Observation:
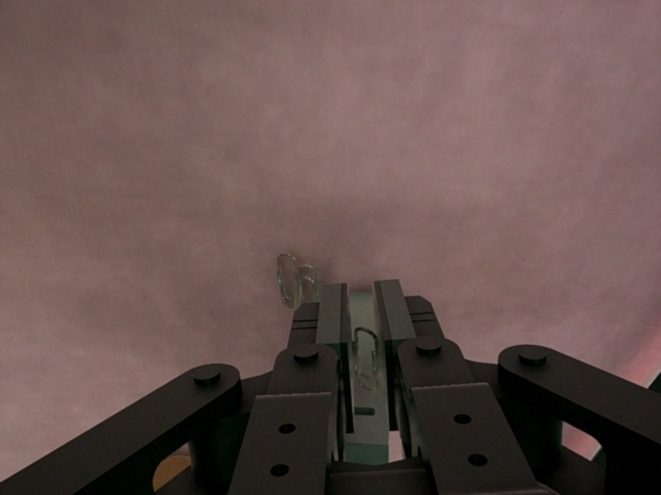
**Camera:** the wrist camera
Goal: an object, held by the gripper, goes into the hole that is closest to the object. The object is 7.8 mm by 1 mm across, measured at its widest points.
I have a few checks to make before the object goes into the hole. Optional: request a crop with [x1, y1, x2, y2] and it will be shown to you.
[300, 290, 430, 420]
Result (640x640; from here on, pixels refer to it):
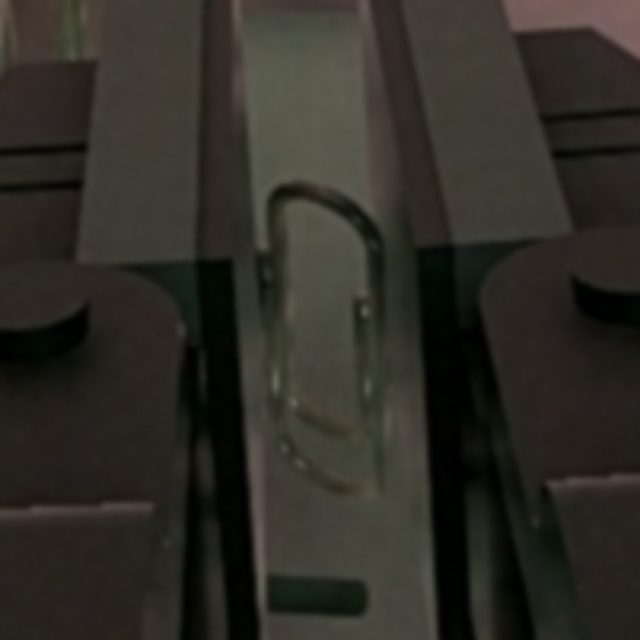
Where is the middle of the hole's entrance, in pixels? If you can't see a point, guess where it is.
(290, 594)
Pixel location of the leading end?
(331, 487)
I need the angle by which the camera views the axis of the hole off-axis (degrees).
33.3°
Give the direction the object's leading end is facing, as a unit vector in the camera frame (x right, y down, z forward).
[0.07, 0.71, 0.70]
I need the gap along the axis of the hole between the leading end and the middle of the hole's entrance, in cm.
1.04 cm
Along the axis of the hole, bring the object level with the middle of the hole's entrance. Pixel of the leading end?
(334, 589)
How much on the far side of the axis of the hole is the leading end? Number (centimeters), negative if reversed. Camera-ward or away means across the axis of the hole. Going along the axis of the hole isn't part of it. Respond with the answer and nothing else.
+0.03
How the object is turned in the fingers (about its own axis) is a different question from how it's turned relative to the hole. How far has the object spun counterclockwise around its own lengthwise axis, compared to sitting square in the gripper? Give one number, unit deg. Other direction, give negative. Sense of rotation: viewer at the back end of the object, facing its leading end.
-31.5
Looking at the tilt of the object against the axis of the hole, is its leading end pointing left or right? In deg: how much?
right, 1.0°
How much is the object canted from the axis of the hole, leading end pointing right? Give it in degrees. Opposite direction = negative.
+1.0
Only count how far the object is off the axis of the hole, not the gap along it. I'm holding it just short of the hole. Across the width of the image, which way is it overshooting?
To the right.
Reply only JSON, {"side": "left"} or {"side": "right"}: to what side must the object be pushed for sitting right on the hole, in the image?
{"side": "left"}
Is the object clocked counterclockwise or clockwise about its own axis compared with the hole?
clockwise
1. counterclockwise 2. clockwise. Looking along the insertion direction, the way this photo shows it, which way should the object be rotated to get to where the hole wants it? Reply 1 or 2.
1
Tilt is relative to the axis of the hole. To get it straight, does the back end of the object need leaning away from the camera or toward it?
Away from the camera
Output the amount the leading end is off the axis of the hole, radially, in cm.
0.27 cm
